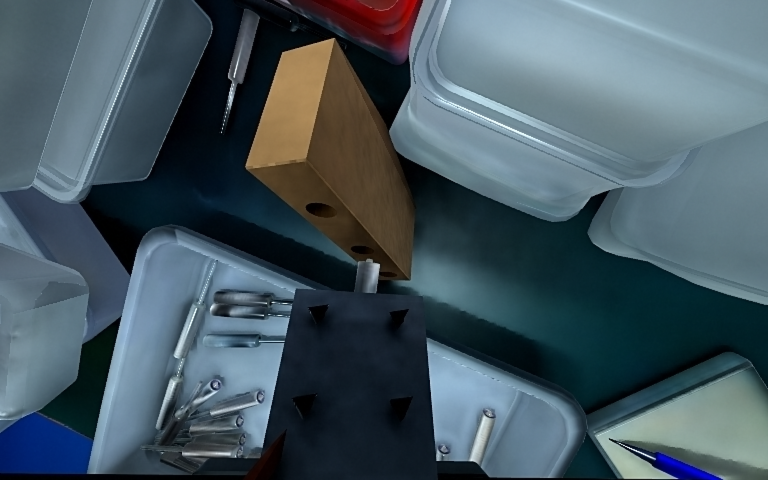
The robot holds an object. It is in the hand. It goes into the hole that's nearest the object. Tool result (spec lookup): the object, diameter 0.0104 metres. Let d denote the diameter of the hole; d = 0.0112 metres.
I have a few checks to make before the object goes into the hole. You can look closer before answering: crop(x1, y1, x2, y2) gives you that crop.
crop(330, 200, 430, 300)
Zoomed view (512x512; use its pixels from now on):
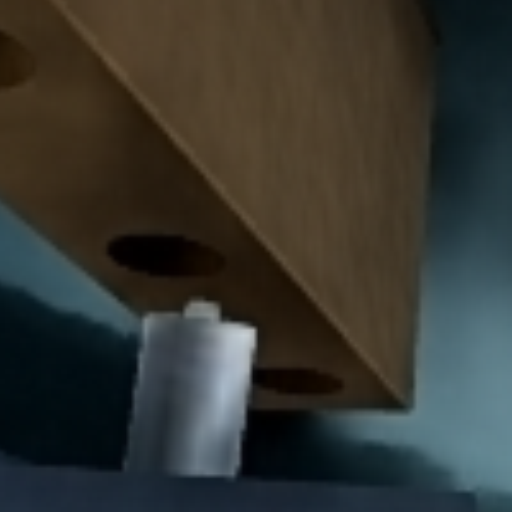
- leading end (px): (203, 301)
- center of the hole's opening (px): (166, 256)
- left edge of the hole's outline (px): (104, 248)
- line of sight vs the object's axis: 86°
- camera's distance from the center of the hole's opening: 14.5 cm
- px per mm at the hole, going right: 10.8
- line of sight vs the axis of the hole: 70°
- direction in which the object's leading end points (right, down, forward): [0.13, -0.98, 0.13]
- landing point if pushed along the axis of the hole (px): (206, 277)
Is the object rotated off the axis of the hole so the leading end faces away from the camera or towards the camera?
towards
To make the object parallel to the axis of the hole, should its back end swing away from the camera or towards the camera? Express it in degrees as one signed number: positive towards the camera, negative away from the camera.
15
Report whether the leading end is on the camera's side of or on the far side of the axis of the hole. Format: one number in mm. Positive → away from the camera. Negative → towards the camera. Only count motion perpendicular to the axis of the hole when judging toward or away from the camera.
4
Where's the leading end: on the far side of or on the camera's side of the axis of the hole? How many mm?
far side, 4 mm
